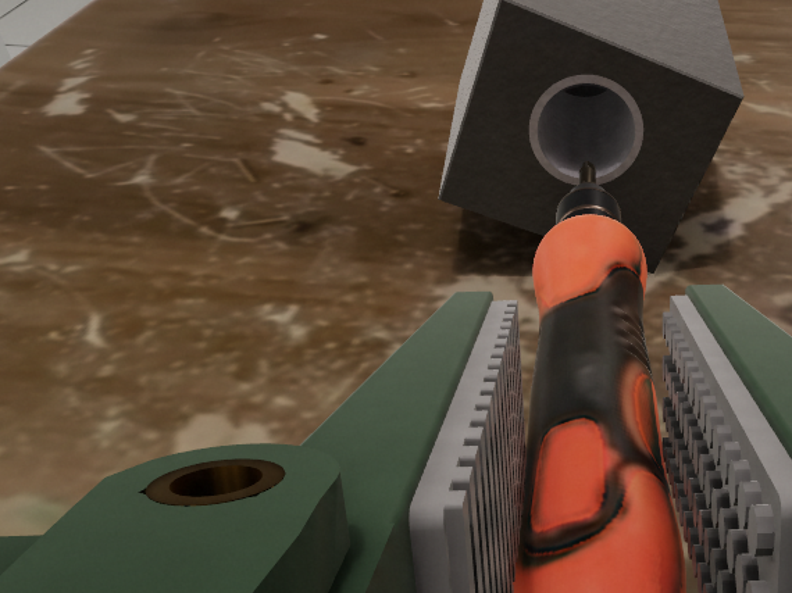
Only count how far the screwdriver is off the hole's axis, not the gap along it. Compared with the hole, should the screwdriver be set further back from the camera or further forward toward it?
Further back
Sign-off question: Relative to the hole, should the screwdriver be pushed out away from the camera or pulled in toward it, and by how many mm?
Out away from the camera, 4 mm
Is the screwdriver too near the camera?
Yes
